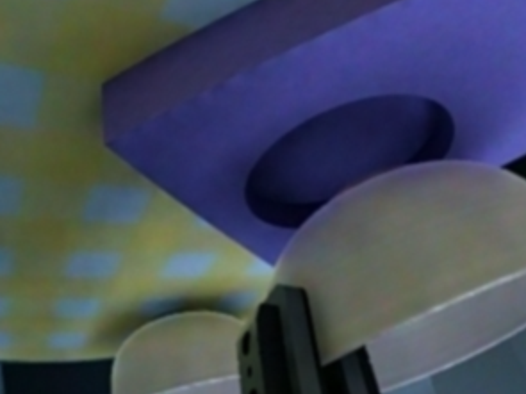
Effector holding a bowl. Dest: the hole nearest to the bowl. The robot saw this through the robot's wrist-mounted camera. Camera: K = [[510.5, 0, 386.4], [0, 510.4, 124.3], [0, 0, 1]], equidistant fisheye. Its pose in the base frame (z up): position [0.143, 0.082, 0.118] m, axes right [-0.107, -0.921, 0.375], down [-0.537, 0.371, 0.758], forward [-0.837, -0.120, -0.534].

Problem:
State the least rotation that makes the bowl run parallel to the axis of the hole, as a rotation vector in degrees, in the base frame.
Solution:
[0, -2, 0]

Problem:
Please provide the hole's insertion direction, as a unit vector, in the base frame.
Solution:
[0.00, 0.00, -1.00]

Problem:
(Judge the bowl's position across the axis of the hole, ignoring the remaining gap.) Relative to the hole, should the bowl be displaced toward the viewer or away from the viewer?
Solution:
Toward the viewer

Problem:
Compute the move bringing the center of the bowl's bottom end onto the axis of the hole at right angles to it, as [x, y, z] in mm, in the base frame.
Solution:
[3.8, 4.7, 0.0]

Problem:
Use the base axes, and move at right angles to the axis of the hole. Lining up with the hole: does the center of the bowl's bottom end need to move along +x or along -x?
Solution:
+x

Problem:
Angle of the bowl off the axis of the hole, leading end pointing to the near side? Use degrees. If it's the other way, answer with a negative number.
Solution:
-2

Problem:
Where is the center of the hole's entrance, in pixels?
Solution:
(353, 171)

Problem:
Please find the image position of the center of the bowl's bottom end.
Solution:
(380, 202)

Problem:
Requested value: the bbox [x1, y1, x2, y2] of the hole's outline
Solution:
[244, 94, 453, 228]

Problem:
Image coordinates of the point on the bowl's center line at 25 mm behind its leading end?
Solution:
(406, 260)

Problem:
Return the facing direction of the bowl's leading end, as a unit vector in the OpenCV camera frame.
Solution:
[-0.37, -0.74, 0.56]

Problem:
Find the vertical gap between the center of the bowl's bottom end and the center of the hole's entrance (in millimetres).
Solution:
15

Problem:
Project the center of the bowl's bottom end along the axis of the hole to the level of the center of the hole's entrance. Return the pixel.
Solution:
(366, 171)

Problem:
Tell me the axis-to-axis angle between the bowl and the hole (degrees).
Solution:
2
